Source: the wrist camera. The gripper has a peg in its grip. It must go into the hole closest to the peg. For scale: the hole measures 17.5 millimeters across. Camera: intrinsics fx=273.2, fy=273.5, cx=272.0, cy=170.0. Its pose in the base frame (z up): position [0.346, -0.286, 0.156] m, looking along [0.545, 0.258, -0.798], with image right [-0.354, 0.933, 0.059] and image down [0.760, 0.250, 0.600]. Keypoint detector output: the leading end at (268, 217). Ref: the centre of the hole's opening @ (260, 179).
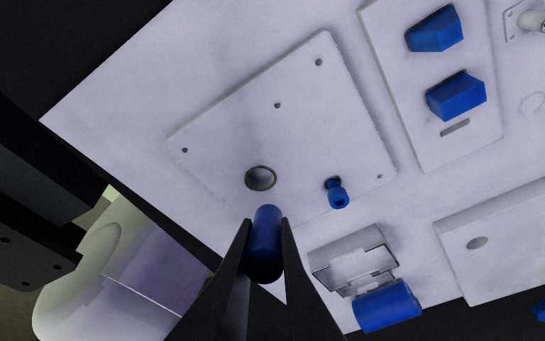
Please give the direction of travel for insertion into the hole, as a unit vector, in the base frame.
[0.00, 0.00, -1.00]
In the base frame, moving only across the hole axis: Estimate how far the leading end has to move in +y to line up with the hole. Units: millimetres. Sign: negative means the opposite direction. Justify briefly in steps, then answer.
Move right ≈ -3.8 mm, along [-0.37, 0.93, 0.00]
Move away from the camera ≈ -1.0 mm, along [0.93, 0.37, 0.00]
y: -3.8 × 0.93 + -1.0 × 0.37 = -3.9 mm
Answer: -3.9
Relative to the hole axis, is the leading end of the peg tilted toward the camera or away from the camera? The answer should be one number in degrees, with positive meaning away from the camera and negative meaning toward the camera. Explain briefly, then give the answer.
If it were straight, the peg would be seen about 47° from end-on
It's seen about 23° from end-on
Its tail end leans 47 - 23 = 24° toward the camera, so its leading end points away from the camera
Answer: 24
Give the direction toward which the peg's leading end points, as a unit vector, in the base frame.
[0.34, 0.22, -0.91]
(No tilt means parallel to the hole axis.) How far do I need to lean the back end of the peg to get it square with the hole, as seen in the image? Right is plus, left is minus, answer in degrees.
4°
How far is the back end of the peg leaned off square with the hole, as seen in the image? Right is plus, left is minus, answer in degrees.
-4°
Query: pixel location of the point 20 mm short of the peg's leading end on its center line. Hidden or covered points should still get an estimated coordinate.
(266, 233)
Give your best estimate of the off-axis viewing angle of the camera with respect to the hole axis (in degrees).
39 deg
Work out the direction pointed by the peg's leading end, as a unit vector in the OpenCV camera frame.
[0.03, -0.23, 0.97]
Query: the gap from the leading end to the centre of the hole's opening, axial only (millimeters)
33.2 mm
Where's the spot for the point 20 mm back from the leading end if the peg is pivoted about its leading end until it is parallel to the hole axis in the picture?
(270, 246)
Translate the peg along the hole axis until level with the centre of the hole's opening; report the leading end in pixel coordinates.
(266, 180)
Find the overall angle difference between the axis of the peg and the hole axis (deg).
24 deg
